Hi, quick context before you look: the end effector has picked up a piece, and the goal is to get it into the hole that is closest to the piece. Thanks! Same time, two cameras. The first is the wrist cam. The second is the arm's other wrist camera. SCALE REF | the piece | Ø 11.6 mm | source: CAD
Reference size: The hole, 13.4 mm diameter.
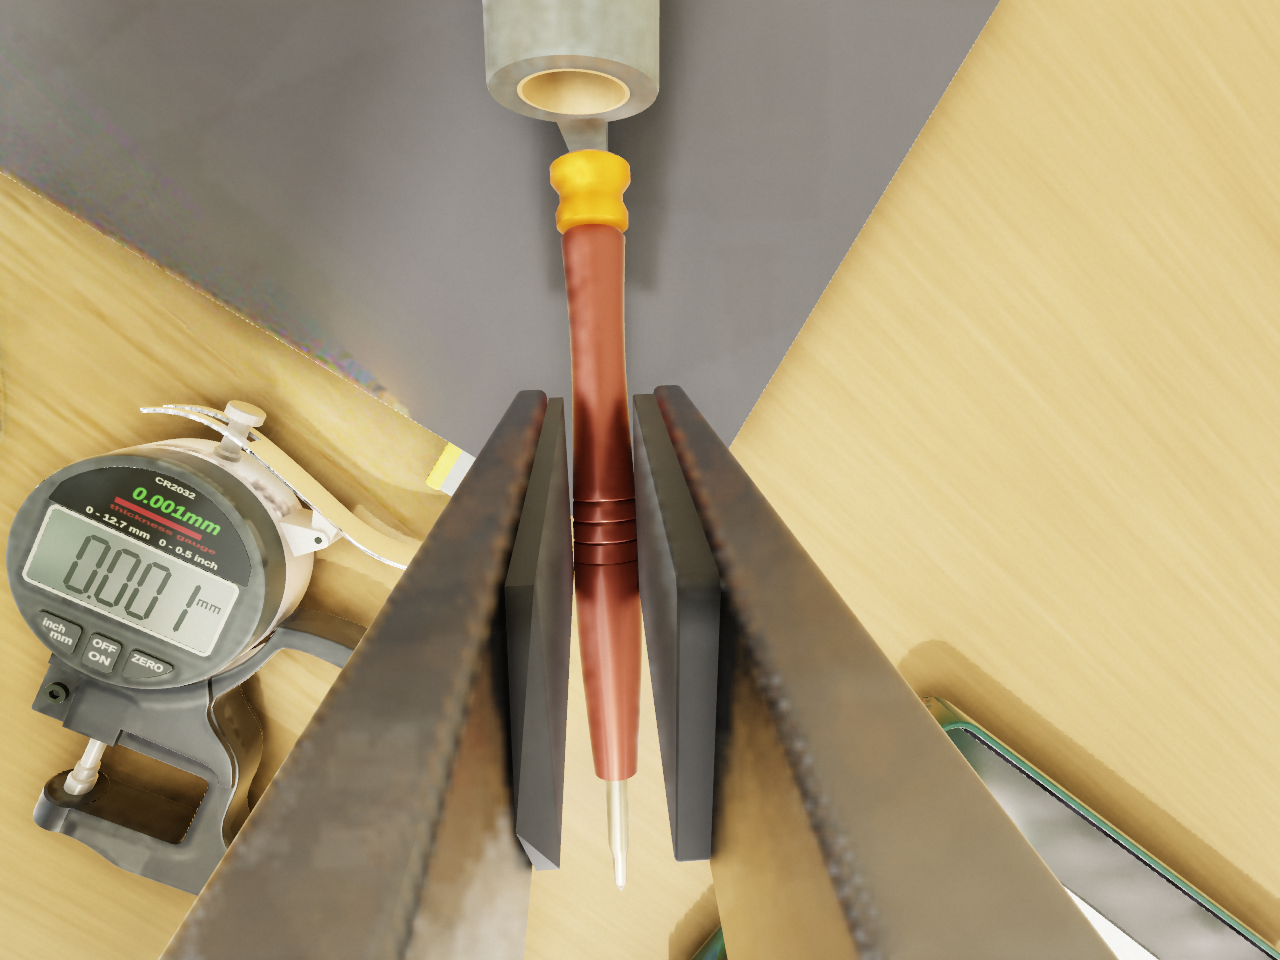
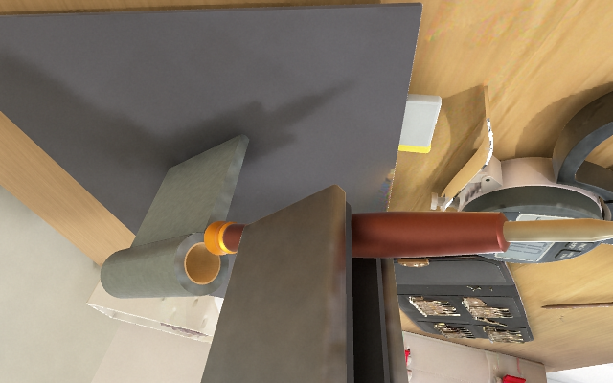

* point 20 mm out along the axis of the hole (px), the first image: (577, 254)
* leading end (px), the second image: (218, 237)
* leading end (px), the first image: (589, 165)
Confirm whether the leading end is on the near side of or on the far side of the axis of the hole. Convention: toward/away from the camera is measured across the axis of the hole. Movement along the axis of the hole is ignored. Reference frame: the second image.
far side
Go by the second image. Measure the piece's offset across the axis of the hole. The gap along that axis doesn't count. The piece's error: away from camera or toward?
Away from the camera.
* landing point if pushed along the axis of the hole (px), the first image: (589, 116)
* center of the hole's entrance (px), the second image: (203, 263)
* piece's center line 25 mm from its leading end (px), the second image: (262, 237)
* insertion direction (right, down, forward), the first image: [0.00, -0.98, -0.19]
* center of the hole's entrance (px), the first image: (573, 93)
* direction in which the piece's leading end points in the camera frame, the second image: [-0.70, 0.10, 0.70]
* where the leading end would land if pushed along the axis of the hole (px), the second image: (207, 240)
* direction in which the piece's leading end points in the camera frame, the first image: [-0.04, -1.00, -0.06]
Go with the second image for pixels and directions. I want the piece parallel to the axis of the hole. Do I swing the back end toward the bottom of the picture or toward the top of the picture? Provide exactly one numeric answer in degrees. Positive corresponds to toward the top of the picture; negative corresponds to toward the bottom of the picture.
6
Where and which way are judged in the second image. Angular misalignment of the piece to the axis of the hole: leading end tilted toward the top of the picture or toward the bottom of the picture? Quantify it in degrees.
6° up
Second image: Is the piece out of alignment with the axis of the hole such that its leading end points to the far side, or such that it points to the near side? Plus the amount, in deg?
6° to the far side
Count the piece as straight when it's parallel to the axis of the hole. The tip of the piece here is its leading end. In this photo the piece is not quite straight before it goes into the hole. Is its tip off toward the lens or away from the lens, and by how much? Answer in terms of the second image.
Away from the lens, 6°
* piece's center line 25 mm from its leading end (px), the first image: (597, 339)
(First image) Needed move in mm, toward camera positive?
8.1 mm
